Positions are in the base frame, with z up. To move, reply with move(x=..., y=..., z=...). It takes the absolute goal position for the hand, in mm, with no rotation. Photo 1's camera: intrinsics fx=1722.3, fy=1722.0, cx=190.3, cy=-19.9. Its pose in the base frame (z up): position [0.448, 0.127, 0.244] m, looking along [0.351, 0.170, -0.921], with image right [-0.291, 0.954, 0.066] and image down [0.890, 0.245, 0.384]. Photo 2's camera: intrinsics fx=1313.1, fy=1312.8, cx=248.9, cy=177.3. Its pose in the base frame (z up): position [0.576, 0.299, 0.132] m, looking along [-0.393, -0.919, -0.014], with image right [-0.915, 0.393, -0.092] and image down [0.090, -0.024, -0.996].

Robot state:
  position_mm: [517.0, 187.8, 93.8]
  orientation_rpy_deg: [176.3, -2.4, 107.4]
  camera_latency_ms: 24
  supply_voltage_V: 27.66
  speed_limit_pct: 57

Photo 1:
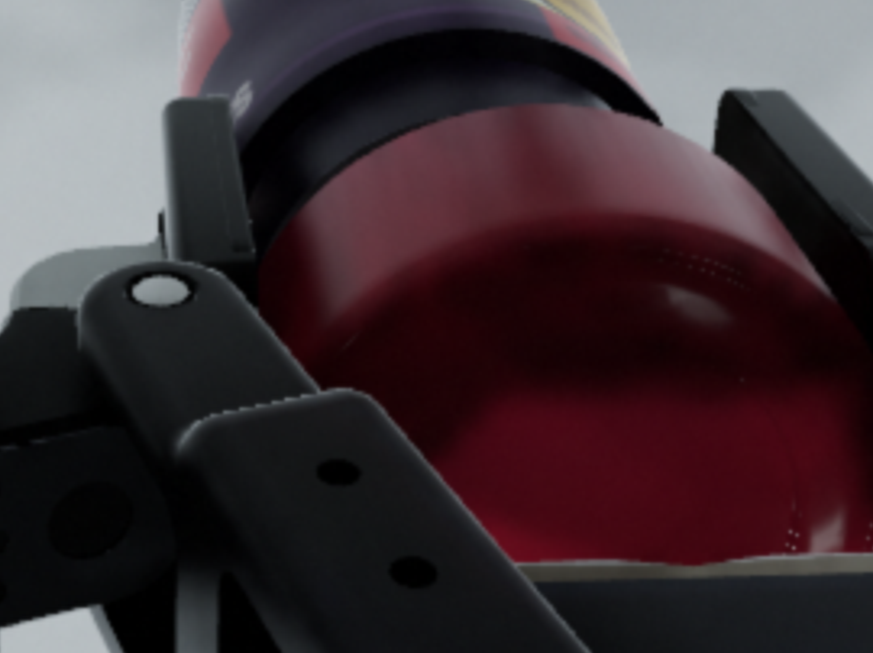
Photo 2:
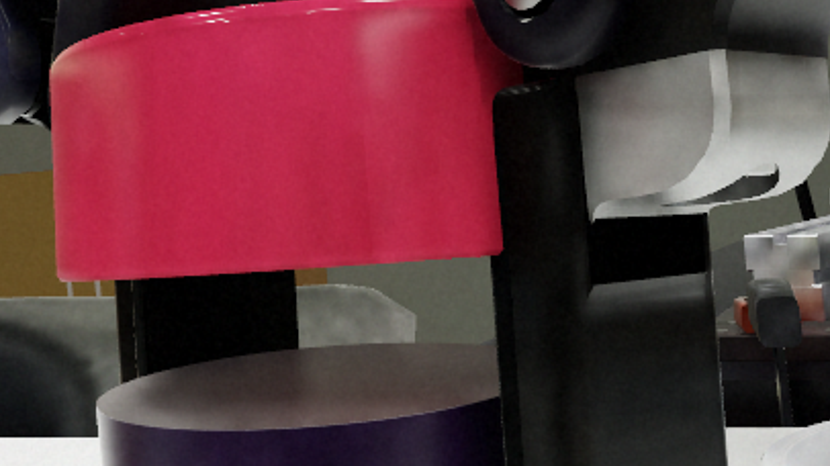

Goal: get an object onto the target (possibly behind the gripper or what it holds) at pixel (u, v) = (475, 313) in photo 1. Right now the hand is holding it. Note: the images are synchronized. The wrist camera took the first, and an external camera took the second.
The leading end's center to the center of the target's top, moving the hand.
move(x=518.6, y=186.7, z=82.9)
